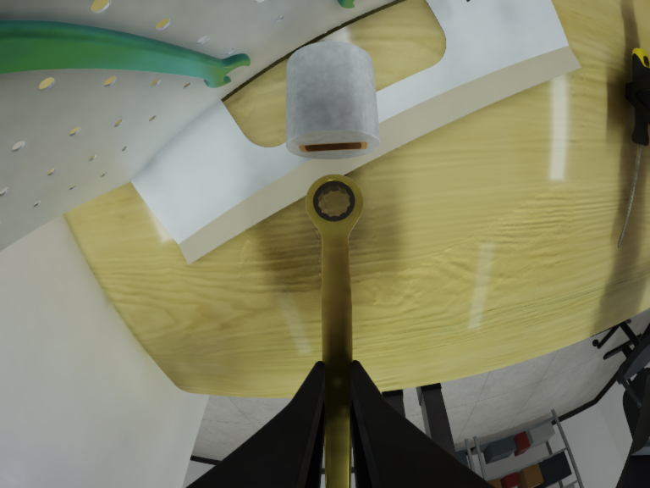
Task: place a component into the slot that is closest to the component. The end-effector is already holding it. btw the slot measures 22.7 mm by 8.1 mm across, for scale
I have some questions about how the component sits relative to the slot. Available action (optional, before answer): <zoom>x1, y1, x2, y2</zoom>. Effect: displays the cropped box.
<zoom>180, 120, 470, 410</zoom>
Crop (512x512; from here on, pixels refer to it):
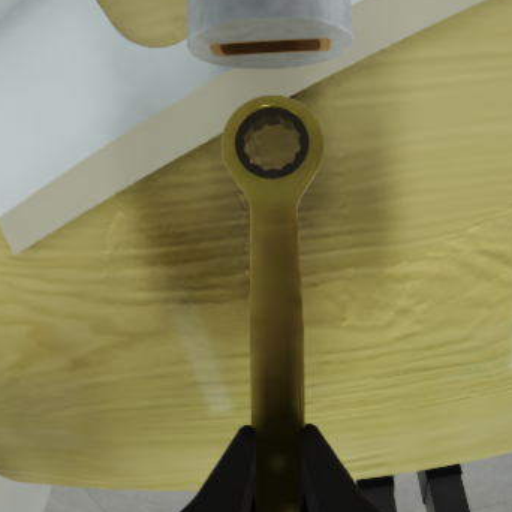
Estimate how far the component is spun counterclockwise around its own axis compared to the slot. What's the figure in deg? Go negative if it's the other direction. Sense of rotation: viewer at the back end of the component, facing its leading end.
-1
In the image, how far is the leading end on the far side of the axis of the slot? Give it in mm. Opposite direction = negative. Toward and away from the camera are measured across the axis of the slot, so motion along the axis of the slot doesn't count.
-2
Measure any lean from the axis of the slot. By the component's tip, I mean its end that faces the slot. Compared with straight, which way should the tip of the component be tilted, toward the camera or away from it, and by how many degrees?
Toward the camera, 8°
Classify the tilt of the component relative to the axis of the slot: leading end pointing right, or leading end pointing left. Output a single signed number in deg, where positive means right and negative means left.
1
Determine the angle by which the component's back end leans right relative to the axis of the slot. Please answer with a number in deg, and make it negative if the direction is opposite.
-1
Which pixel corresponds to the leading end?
[271, 98]
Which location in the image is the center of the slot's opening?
[270, 47]
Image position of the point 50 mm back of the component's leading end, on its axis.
[276, 331]
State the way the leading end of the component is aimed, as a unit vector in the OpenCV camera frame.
[-0.02, -0.99, 0.12]
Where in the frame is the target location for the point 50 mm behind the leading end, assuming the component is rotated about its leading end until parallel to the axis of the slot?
[278, 325]
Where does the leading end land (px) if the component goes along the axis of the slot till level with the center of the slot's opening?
[269, 44]
